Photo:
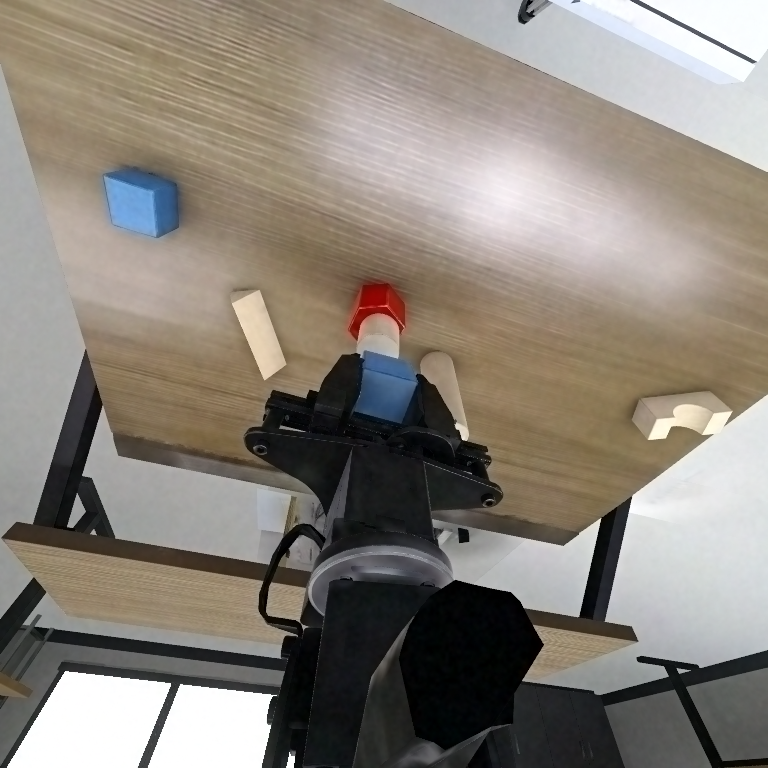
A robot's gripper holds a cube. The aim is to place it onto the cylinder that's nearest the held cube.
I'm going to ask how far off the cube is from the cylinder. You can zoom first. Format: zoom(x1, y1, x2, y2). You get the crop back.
zoom(330, 290, 510, 470)
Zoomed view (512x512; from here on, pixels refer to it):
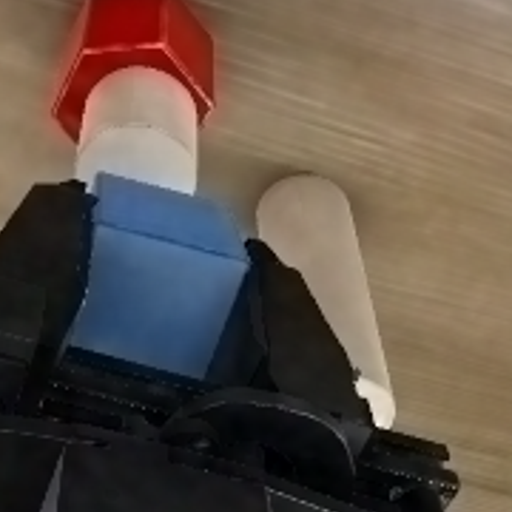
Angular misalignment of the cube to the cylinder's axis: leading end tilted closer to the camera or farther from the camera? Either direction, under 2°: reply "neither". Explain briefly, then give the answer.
If it were straight, the cube would be seen about 37° from end-on
It's seen about 23° from end-on
Its rear end leans 37 - 23 = 14° closer to the camera, so its leading end points farther from the camera
Final answer: farther
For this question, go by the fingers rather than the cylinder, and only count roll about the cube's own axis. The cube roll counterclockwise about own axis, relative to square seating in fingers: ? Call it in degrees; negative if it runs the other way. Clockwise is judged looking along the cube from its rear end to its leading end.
1
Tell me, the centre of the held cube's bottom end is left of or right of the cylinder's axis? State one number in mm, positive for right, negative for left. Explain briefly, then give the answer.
Leading end at (145, 247), cylinder at (135, 178)
Gap along the axis ≈ 32.9 mm
Pushed straight on, it lands at (152, 161)
Its miss has a component of 15.3 px right
Scale that way ≈ 4.26 px/mm
Offset = 15.3 / 4.26 = 3.6 mm
Final answer: 3.6
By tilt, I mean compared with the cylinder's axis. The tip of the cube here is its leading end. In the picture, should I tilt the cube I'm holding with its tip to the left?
No
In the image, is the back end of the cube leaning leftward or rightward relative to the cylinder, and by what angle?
Rightward, 3°
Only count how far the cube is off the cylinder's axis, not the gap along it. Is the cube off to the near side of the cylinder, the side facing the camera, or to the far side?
near
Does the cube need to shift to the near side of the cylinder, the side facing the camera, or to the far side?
far
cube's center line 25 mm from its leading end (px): (149, 300)
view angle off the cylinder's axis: 33°
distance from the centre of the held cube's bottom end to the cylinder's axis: 6.2 mm
